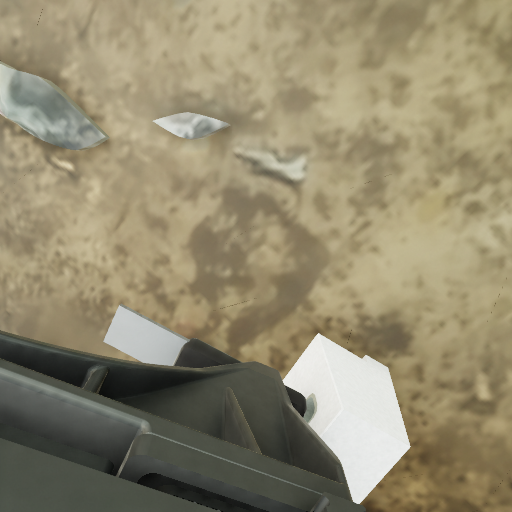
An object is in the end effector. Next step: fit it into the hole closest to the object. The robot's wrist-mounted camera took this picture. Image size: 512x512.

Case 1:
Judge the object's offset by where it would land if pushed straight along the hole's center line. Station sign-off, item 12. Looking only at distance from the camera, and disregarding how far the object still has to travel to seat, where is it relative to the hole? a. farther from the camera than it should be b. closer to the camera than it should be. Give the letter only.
b

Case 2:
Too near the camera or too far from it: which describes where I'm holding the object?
Too near the camera.

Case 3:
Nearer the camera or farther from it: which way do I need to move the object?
Farther from it.

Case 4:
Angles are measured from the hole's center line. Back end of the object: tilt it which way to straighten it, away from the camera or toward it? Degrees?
Toward the camera, 9°

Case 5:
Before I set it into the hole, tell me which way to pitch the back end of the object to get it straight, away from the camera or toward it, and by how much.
Toward the camera by 9°
